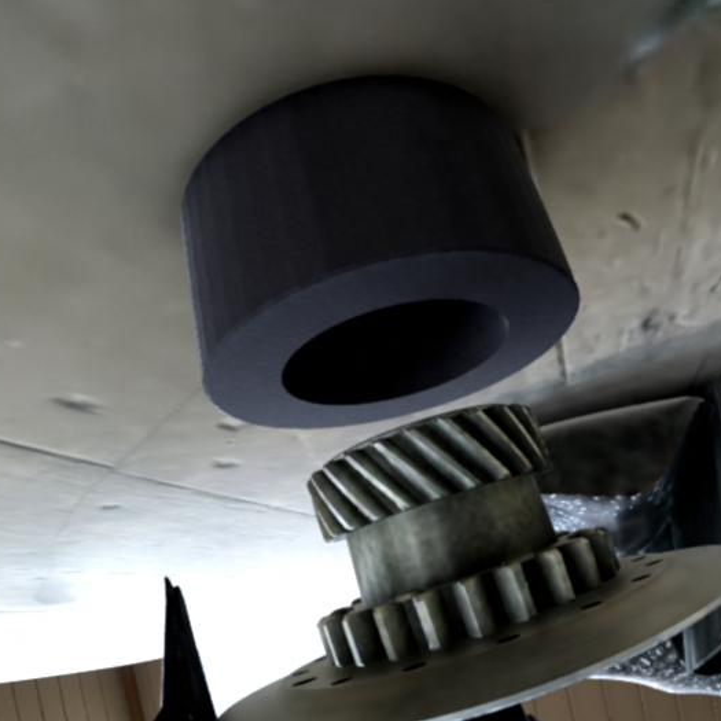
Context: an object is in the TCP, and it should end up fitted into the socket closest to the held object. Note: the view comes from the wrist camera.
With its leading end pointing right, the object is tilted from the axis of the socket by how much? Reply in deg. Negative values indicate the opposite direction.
-4
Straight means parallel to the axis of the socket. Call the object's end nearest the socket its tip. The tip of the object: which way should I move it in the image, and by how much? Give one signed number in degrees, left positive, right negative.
-4°
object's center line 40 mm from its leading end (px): (479, 631)
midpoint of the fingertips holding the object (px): (269, 547)
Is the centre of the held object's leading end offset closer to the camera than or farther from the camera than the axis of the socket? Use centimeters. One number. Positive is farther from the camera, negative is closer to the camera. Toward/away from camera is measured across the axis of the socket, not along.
+0.02
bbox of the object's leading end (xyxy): [306, 396, 525, 479]
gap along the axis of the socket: 1.82 cm
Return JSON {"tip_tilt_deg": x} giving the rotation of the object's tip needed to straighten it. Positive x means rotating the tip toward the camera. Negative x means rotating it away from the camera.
{"tip_tilt_deg": -5}
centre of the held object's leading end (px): (417, 440)
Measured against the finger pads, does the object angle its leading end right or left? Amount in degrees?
0 degrees
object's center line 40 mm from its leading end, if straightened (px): (466, 637)
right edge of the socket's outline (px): (508, 331)
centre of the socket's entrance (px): (396, 359)
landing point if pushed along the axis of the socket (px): (395, 359)
